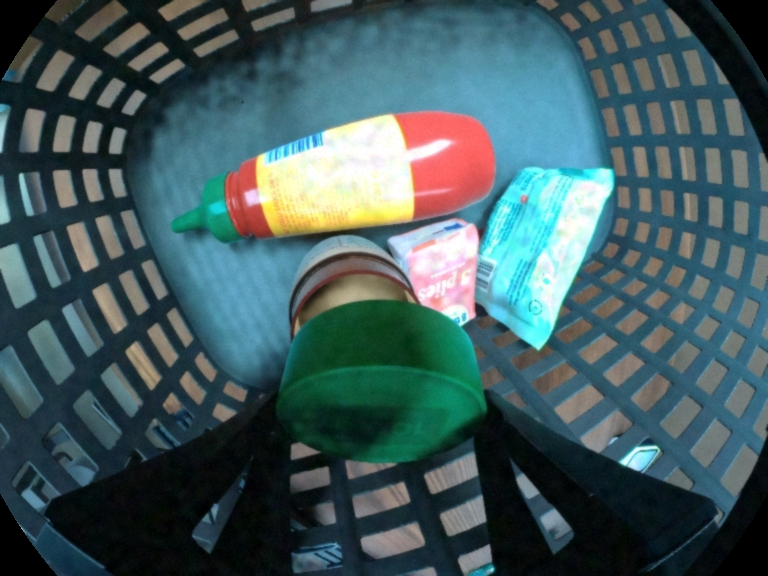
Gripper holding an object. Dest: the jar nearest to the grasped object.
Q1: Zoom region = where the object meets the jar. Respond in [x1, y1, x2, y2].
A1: [260, 280, 530, 550]
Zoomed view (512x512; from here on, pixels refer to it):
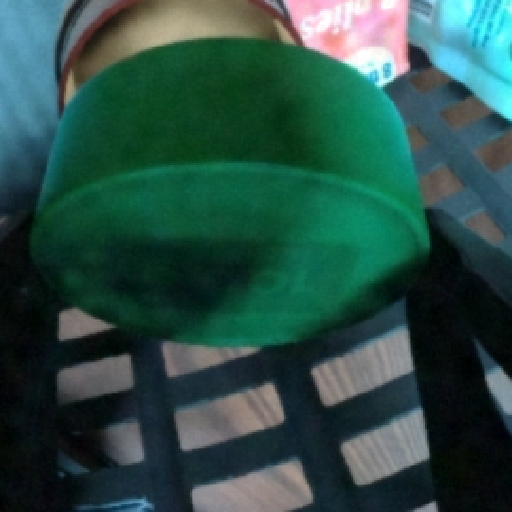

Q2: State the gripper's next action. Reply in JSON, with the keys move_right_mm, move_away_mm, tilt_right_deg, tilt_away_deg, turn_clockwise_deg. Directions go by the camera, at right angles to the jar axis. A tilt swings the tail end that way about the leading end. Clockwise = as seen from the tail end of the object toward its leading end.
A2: {"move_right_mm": -4.3, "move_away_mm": -3.5, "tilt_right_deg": 15, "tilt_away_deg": -16, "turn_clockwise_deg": 0}

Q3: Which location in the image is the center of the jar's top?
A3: [189, 109]

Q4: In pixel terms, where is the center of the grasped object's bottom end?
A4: [231, 171]

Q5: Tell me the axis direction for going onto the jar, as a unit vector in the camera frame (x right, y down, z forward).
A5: [-0.20, -0.31, 0.93]

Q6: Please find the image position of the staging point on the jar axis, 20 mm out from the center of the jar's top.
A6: [202, 156]

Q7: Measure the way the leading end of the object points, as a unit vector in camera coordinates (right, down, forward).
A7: [0.01, -0.60, 0.80]

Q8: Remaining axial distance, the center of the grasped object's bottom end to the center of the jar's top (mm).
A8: 23 mm

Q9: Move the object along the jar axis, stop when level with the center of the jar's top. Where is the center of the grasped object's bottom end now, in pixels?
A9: [212, 116]

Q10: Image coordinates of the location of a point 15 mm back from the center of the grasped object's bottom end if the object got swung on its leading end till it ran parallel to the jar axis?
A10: [248, 219]
